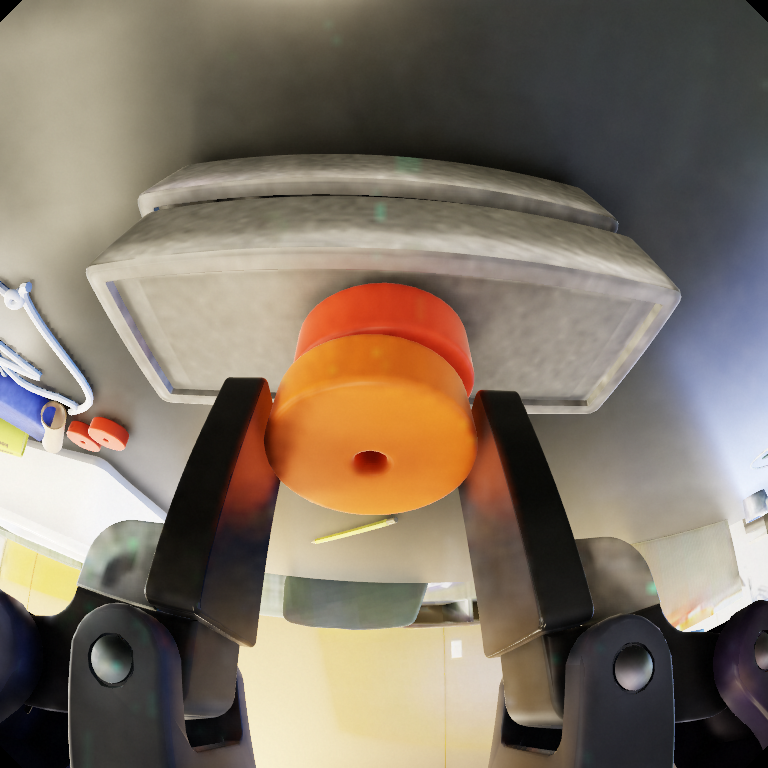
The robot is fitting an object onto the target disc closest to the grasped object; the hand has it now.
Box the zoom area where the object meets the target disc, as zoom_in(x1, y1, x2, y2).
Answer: zoom_in(220, 240, 580, 600)
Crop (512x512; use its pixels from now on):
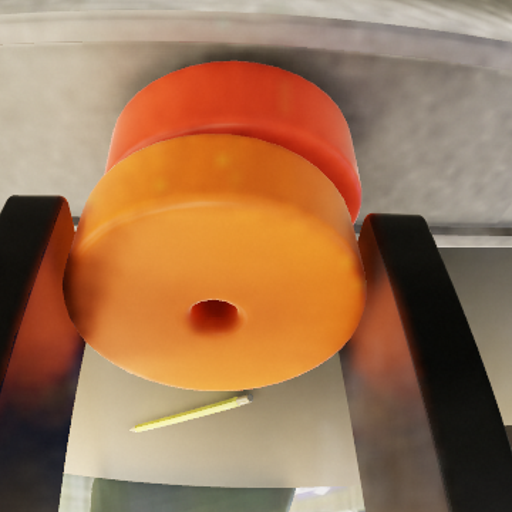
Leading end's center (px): x=215, y=245
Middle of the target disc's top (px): x=231, y=219
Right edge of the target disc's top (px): x=360, y=221
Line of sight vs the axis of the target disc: 55°
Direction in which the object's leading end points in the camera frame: [-0.01, -0.64, 0.77]
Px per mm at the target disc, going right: 7.8
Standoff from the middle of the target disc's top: 3.9 mm
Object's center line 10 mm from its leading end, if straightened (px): x=213, y=319
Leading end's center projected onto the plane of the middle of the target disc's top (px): x=216, y=220
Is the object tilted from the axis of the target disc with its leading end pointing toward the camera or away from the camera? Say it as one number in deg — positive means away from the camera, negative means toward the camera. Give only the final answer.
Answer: 13
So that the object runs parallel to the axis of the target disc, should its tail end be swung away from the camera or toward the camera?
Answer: Away
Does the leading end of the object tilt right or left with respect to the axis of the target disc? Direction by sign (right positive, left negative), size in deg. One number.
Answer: 0
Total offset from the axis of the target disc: 1.9 mm
